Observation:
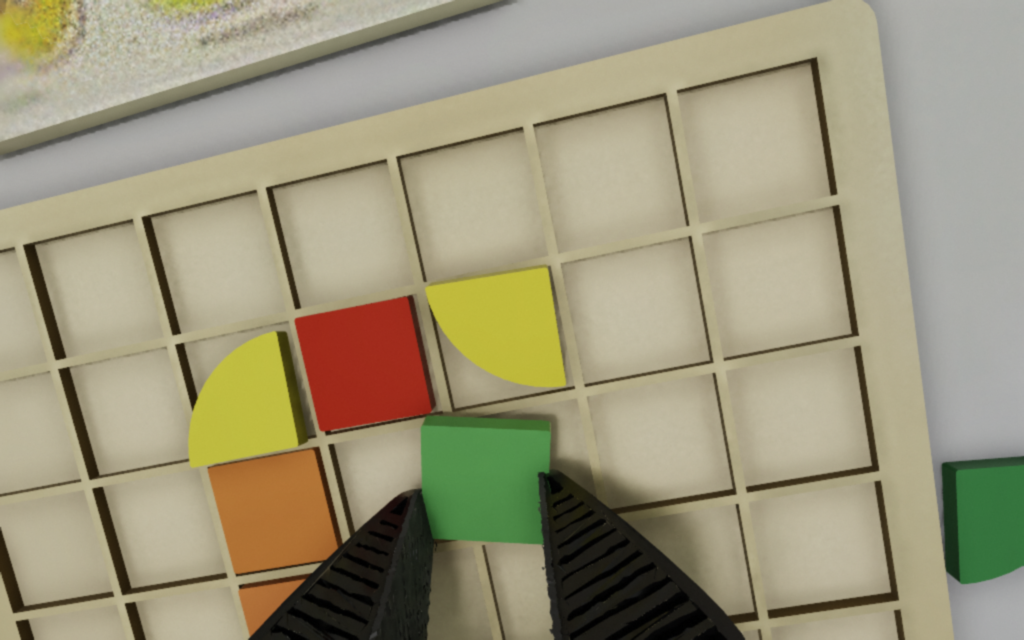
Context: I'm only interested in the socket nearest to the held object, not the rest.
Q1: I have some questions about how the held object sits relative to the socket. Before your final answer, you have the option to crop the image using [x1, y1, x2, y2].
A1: [390, 240, 780, 630]
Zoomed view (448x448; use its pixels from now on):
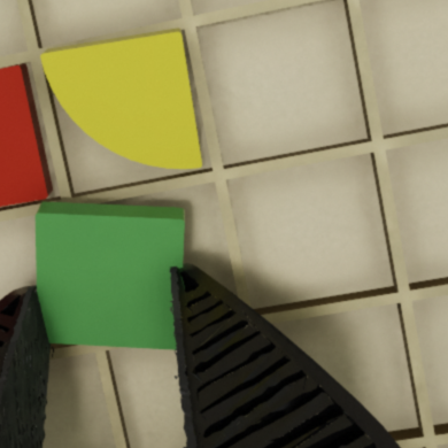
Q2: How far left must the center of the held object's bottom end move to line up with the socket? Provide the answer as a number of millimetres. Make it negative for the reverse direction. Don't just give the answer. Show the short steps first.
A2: Leading end at (111, 269), socket at (157, 262)
Gap along the axis ≈ 6.3 mm
Pushed straight in, it lands at (115, 257)
Its miss has a component of 42.6 px left
Scale that way ≈ 5.1 px/mm
Offset = 42.6 / 5.1 = 8.4 mm
Answer: -8.4
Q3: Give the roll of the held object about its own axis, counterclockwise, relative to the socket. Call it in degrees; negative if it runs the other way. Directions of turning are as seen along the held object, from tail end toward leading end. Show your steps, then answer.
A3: Across its leading end, its midline runs from (41, 266) to (181, 272)
Matched to the socket, that would run from (43, 280) to (180, 257)
So it's rolled about 14° clockwise
Answer: -14
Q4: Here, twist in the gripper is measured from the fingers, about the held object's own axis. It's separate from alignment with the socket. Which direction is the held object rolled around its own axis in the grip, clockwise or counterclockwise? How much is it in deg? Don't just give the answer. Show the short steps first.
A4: Across its leading end, its midline runs from (41, 266) to (181, 272)
Square in the fingers, that would run from (43, 279) to (180, 259)
So it's rolled about 12° clockwise
Answer: 12° clockwise
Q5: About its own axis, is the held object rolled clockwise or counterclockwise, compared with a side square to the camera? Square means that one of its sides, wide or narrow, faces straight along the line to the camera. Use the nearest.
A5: Counterclockwise
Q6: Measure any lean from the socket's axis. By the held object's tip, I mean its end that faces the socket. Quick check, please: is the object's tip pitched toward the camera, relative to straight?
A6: Yes
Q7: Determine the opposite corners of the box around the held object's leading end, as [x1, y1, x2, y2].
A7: [40, 201, 184, 334]
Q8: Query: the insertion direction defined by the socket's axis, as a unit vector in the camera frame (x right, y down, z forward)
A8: [0.08, -0.11, 0.99]
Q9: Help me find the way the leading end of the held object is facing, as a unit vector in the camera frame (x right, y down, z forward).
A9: [0.06, -0.26, 0.96]
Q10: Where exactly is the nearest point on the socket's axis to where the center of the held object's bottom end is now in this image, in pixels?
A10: (155, 275)
